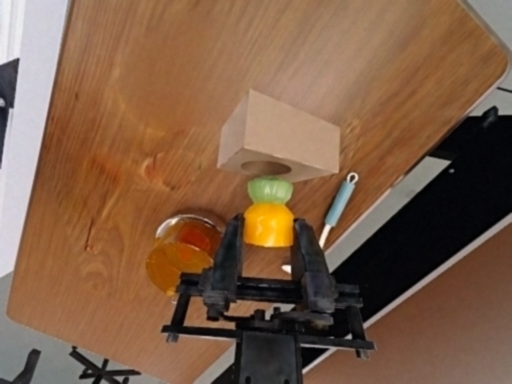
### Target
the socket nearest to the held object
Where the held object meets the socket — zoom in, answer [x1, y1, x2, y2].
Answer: [220, 150, 340, 270]
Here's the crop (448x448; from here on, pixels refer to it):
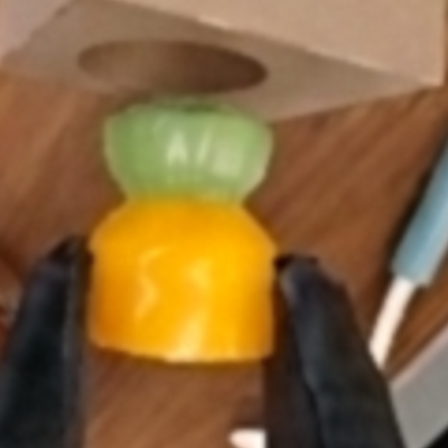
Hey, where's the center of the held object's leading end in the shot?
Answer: [192, 102]
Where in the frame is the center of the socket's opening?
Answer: [170, 70]
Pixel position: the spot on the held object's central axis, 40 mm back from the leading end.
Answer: [178, 307]
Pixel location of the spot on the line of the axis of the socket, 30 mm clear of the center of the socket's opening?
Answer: [158, 220]
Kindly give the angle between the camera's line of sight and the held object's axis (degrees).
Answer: 79°
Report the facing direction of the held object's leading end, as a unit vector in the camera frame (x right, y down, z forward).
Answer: [0.08, -0.99, 0.11]
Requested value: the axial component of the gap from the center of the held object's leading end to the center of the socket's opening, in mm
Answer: 6 mm
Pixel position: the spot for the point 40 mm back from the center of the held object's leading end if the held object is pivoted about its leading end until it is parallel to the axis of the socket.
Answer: [176, 308]
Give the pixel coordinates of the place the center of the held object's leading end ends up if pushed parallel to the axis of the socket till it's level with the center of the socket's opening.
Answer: [194, 71]
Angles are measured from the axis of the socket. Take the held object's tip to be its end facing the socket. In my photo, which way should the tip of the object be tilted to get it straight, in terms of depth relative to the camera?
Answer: Away from the camera
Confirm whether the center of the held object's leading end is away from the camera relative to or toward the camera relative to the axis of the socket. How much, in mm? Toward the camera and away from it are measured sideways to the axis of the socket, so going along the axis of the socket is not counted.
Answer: Hard to tell from this view: somewhere between 8 mm toward and 4 mm away. A closer look or another angle would help.
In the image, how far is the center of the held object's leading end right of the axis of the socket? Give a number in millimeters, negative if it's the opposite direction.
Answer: 5
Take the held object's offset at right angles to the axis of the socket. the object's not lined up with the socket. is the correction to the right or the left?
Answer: to the left
